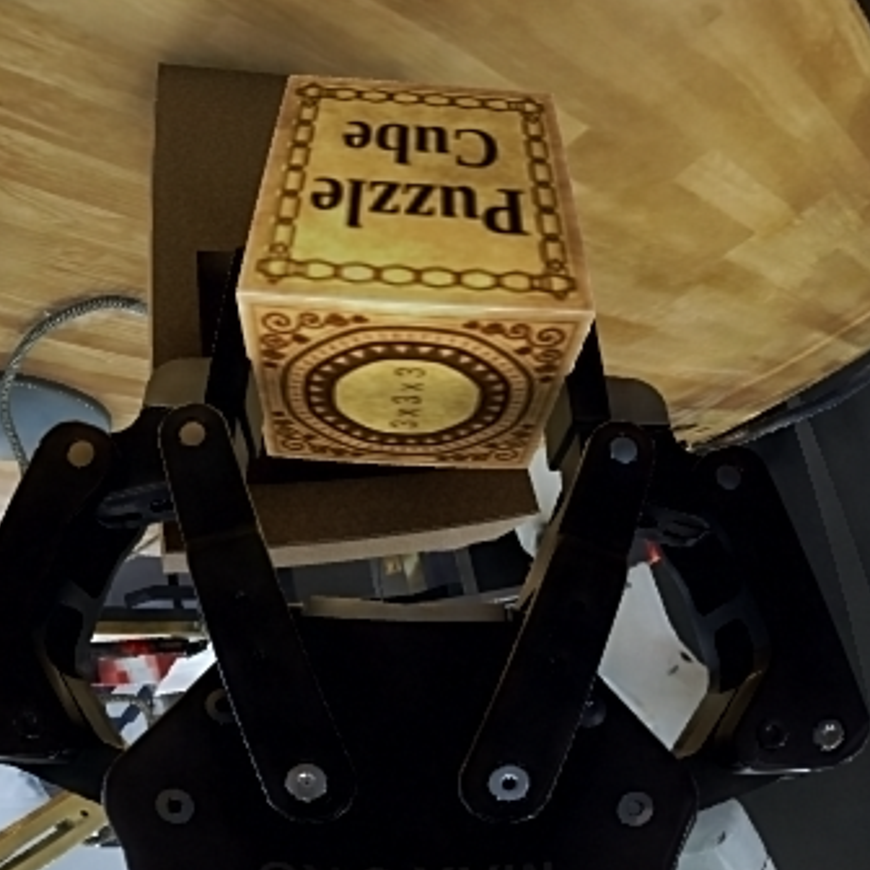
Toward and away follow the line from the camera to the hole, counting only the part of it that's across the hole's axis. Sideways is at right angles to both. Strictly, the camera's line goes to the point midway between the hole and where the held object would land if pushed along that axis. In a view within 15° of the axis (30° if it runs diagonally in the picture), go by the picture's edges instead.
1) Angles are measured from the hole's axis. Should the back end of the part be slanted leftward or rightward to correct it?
It should be slanted rightward.
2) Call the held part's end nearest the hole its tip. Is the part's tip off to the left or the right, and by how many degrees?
The right, 16°
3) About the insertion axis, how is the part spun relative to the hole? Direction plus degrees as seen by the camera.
CW 14°
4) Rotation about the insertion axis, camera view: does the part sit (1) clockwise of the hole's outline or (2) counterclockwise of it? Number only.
1
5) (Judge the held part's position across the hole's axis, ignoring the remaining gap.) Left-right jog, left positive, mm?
15.7 mm
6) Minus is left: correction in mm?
-15.7 mm
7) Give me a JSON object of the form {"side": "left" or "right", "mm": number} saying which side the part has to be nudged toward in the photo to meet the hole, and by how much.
{"side": "left", "mm": 15.7}
